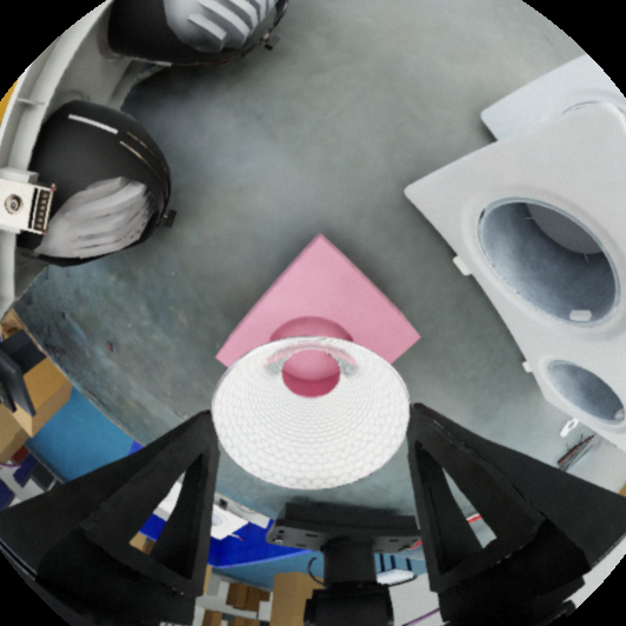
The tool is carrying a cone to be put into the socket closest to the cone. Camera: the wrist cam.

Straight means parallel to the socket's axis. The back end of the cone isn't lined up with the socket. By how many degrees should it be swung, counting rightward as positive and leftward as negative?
-2°
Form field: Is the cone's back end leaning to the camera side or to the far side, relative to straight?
The back end leans 4° to the camera side.
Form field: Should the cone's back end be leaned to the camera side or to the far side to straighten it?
The back end should be leaned 4° to the far side.
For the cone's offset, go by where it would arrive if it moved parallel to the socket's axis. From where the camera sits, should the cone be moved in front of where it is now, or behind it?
behind
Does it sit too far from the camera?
No.
